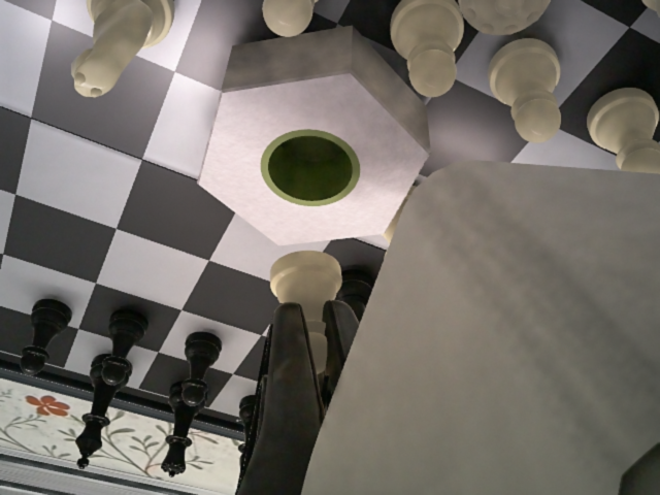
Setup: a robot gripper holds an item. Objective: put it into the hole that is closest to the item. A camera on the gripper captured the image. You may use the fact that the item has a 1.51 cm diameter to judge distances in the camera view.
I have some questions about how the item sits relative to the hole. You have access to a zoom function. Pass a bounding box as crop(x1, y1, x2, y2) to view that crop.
crop(180, 80, 480, 380)
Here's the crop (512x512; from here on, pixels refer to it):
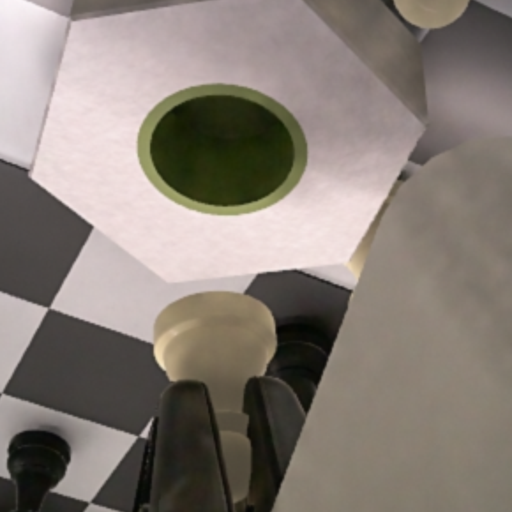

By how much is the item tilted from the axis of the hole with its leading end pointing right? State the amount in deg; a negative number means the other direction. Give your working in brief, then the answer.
Leading end at [213, 325]
10 mm back along its center line: [218, 394]
If it were straight, that would be at [208, 388]
The difference has a component of 10.6 px right
At about 8.41 px/mm, that's 10.6 / 8.41 = 1.3 mm
Its back end leans asin(1.3 / 10) = 7° that way, so its leading end points left
=> -7

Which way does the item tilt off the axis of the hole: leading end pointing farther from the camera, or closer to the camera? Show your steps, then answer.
Leading end at [213, 325]
10 mm back along its center line: [218, 394]
If it were straight, that would be at [208, 388]
The difference has a component of 5.5 px farther from the camera
At about 5.22 px/mm, that's 5.5 / 5.22 = 1.1 mm
Its back end leans asin(1.1 / 10) = 6° that way, so its leading end points closer to the camera
=> closer

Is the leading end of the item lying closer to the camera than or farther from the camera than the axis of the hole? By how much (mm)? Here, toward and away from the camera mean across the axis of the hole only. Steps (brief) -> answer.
Leading end at [213, 325], hole at [222, 153]
Gap along the axis ≈ 20.4 mm
Pushed straight in, it lands at [223, 213]
Its miss has a component of 60.4 px farther from the camera
Scale that way ≈ 5.63 px/mm
Offset = 60.4 / 5.63 = 10.7 mm
=> farther, 10.7 mm

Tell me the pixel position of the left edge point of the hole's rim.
[149, 146]

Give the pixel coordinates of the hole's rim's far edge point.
[217, 206]

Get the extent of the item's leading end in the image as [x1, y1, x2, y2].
[153, 289, 274, 359]

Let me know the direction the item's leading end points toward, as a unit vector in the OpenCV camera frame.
[-0.08, -0.80, 0.60]

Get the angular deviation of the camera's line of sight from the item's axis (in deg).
55 deg

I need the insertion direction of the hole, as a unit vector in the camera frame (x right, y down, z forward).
[0.04, -0.73, 0.69]

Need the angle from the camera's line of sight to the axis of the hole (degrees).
40 deg
